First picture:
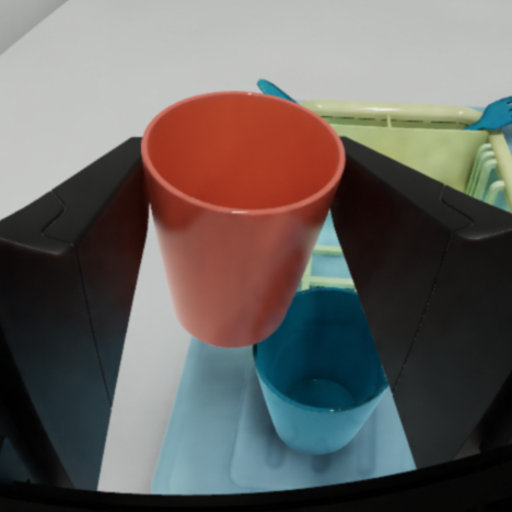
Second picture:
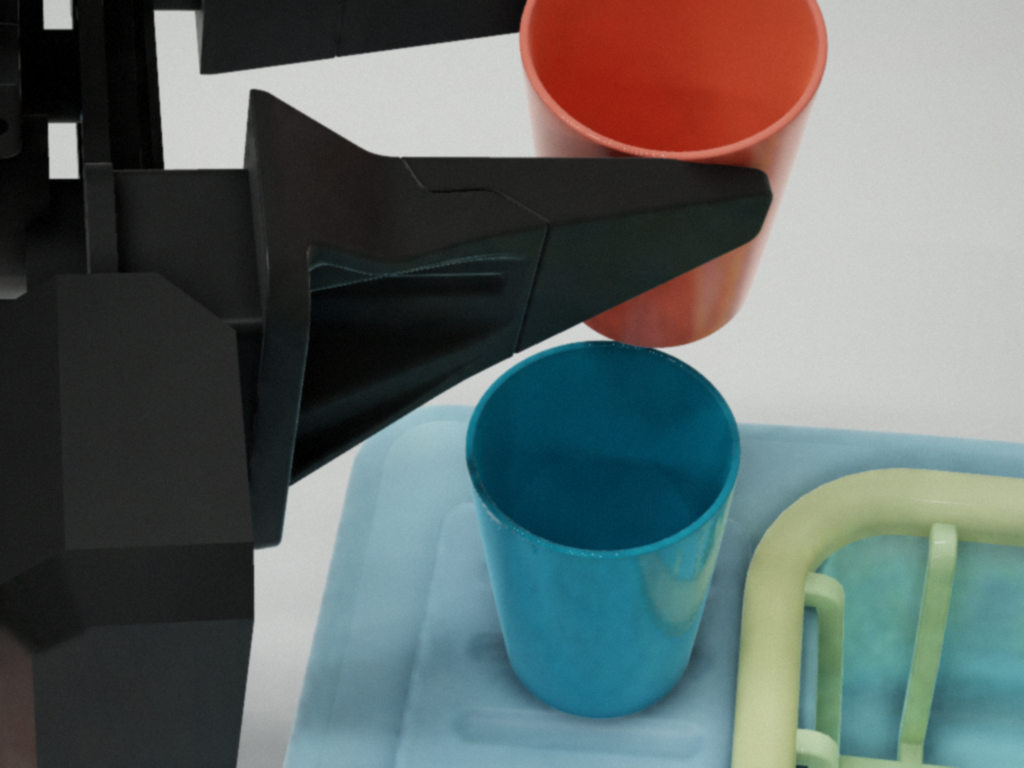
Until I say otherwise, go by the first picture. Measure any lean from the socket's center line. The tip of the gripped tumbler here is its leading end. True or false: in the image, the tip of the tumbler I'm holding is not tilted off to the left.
False
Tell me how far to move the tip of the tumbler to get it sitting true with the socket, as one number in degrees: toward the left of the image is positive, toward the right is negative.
-8°
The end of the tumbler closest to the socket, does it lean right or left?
It leans left.
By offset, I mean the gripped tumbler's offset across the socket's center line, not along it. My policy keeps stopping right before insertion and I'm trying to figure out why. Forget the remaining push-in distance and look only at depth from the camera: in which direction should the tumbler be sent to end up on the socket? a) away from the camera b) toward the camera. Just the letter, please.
b
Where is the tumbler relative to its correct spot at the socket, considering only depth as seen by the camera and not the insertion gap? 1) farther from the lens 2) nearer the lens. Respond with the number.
1
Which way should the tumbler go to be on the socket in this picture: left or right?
right
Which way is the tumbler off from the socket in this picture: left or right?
left
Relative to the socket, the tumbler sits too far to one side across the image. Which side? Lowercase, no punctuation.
left
